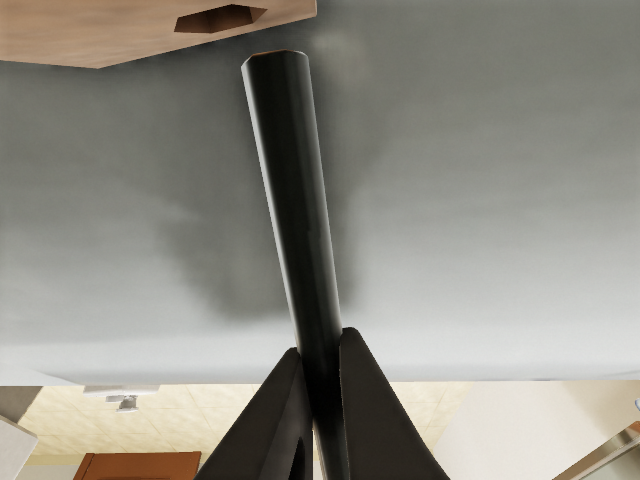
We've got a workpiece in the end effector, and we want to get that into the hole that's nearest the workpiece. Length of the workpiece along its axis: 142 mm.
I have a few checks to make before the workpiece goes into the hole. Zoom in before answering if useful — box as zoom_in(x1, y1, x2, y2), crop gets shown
zoom_in(30, 0, 420, 390)
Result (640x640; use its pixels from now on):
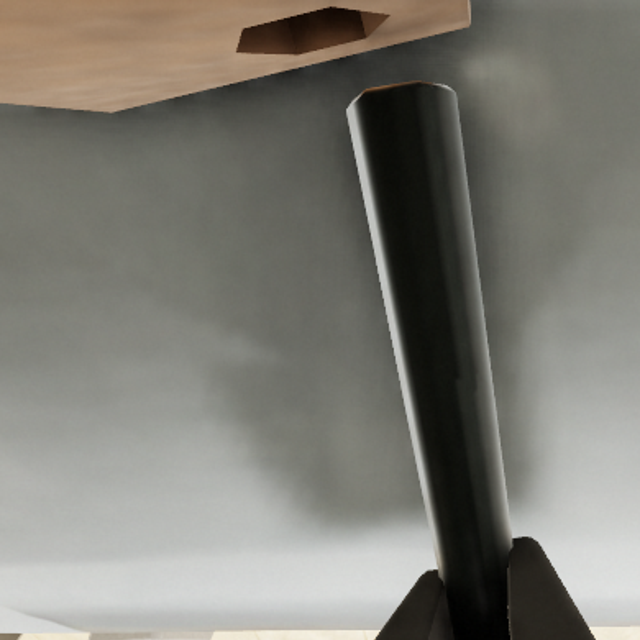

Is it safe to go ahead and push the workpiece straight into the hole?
Not yet. Tilt the workpiece's rear end 4 degrees to the right and 4 degrees away from the viewer, pivoting on its leading end. Shift the workpiece 5.2 mm to the left and 3.8 mm toward the viewer. Then guide it straight in.
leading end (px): (399, 92)
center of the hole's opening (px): (312, 34)
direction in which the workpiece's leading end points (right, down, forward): [-0.13, -0.92, -0.37]
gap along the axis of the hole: 4.0 mm
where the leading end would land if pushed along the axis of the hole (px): (385, 32)
